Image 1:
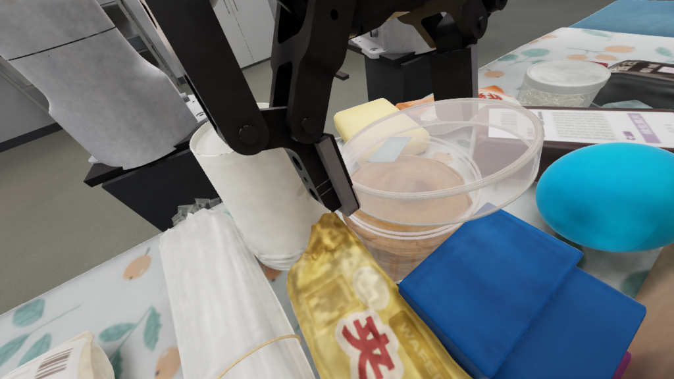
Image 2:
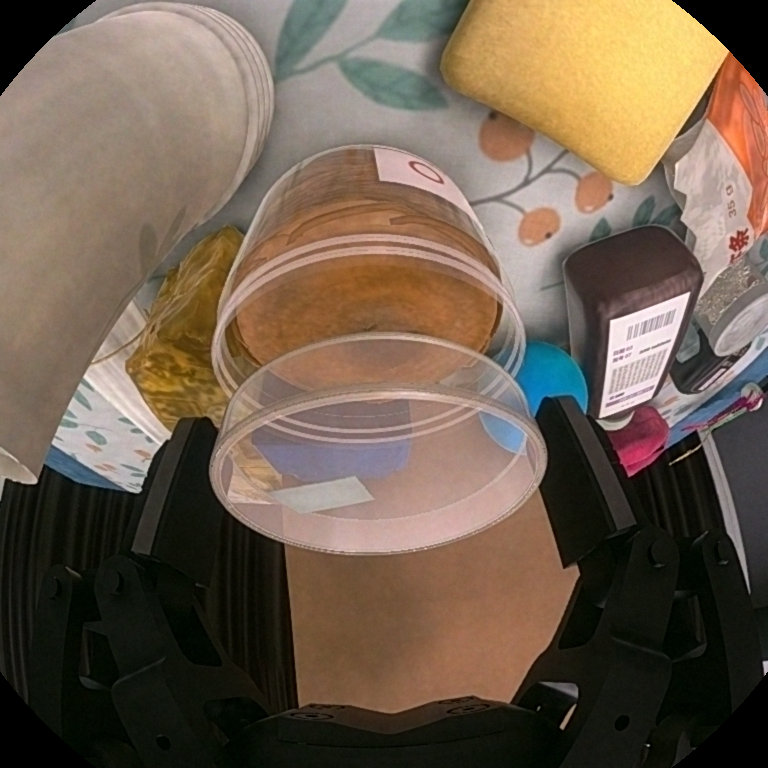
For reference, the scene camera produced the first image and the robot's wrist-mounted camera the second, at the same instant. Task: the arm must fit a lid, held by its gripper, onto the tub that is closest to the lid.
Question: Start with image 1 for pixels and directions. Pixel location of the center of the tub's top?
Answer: (402, 174)
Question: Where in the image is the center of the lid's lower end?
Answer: (425, 163)
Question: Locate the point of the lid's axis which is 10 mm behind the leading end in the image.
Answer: (423, 145)
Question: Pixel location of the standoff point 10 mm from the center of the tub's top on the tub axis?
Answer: (402, 160)
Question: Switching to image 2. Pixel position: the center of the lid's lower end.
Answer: (378, 460)
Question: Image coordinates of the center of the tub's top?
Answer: (370, 383)
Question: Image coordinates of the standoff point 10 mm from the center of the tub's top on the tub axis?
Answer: (372, 418)
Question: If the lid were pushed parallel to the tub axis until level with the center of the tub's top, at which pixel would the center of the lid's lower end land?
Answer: (374, 408)
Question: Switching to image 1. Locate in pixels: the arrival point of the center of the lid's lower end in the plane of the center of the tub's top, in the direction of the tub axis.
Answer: (423, 185)
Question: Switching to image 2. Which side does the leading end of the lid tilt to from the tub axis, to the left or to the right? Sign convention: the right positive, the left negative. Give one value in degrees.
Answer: +1
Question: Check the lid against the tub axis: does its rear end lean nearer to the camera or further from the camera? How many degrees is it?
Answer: Nearer, 14°
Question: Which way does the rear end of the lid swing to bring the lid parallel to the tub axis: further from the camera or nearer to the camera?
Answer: Further
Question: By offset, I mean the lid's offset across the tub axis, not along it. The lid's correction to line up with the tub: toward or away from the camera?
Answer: Toward
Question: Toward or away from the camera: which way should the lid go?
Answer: Toward the camera
